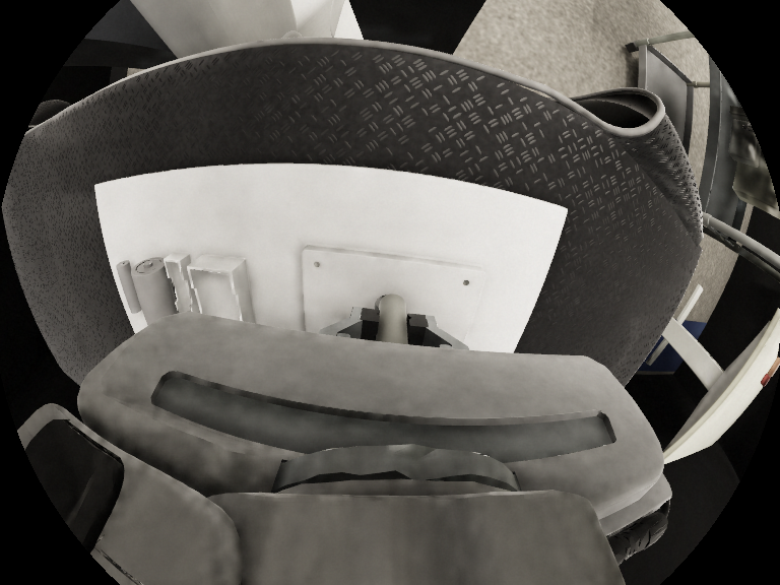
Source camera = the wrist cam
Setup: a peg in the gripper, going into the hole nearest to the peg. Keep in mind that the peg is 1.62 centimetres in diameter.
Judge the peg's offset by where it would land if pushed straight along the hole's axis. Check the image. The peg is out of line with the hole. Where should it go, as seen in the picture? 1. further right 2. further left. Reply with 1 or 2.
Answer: 2

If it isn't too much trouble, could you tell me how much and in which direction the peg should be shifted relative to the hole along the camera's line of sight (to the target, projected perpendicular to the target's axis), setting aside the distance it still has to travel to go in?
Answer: 3.4 mm away from the camera

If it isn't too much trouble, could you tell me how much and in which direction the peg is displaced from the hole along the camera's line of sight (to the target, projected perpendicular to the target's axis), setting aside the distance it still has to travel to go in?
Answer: 3.4 mm toward the camera

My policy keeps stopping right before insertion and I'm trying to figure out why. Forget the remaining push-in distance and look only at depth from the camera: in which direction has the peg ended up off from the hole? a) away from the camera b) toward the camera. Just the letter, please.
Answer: b
